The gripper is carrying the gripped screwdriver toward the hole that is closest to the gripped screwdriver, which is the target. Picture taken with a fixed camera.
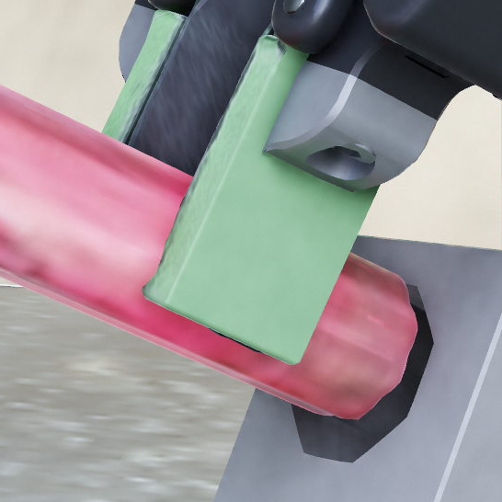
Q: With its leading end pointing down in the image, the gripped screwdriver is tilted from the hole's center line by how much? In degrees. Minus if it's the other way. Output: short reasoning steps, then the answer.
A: Leading end at [370, 350]
50 mm back along its center line: [106, 231]
If it were straight, that would be at [115, 218]
The difference has a component of 15.3 px down in the image
At about 7.26 px/mm, that's 15.3 / 7.26 = 2.1 mm
Its tail end leans asin(2.1 / 50) = 2° that way, so its leading end points up in the image
Answer: -2
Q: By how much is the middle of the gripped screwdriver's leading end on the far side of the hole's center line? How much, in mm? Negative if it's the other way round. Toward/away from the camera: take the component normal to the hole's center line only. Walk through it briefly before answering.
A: Leading end at [370, 350], hole at [360, 369]
Gap along the axis ≈ 2.0 mm
Pushed straight in, it lands at [380, 355]
Its miss has a component of 11.1 px toward the camera
Scale that way ≈ 4.12 px/mm
Offset = 11.1 / 4.12 = 2.7 mm
Answer: -2.7
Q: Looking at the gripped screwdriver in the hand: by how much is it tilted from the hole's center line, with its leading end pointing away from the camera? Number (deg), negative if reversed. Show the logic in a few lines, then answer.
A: If it were straight, the gripped screwdriver would be seen about 52° from end-on
It's seen about 53° from end-on
Its tail end leans 53 - 52 = 1° away from the camera, so its leading end points toward the camera
Answer: -1
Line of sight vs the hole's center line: 52 deg
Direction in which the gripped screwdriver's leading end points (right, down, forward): [0.73, 0.35, 0.59]
